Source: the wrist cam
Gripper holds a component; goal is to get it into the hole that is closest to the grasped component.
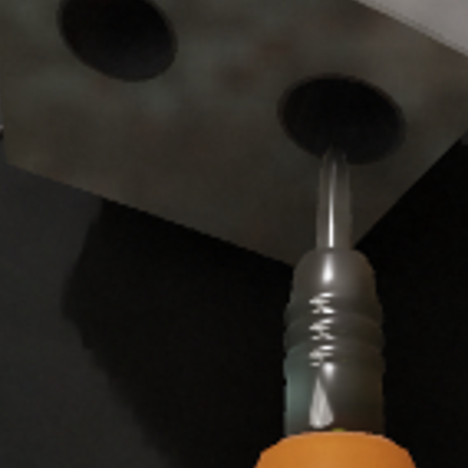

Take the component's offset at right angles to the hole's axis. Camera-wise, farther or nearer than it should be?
Farther
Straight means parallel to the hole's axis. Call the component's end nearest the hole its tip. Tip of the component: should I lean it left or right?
Right.
